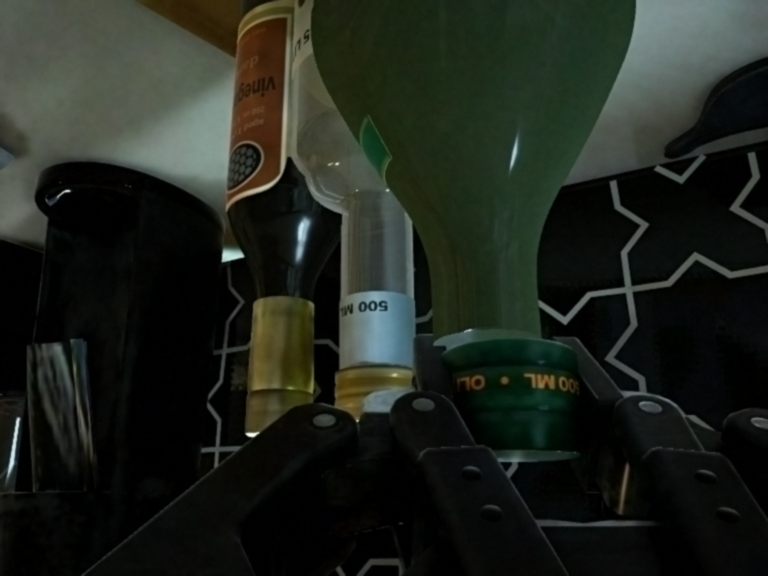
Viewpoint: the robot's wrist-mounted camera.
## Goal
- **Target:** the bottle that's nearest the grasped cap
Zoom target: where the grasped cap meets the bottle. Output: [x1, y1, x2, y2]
[360, 260, 630, 530]
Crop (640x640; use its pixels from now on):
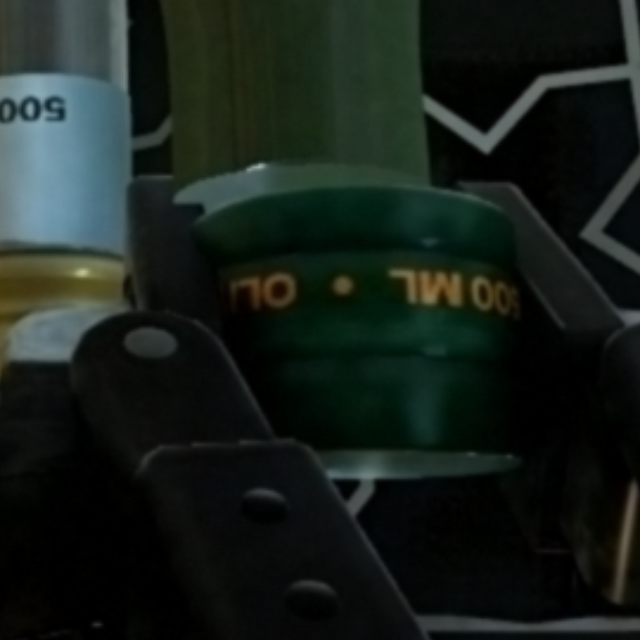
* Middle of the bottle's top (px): [301, 197]
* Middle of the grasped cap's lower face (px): [347, 221]
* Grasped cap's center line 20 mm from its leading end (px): [358, 431]
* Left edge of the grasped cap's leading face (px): [188, 226]
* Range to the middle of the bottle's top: 15.8 cm
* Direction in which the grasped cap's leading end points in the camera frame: [0.01, -0.95, 0.33]
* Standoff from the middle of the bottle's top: 3.0 mm
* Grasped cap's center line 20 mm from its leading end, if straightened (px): [362, 431]
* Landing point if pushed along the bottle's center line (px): [345, 191]
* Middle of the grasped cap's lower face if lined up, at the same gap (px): [302, 227]
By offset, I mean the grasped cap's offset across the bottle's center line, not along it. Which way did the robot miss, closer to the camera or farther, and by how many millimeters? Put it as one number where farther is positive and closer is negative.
-1.6 mm
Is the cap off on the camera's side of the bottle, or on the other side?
the camera's side
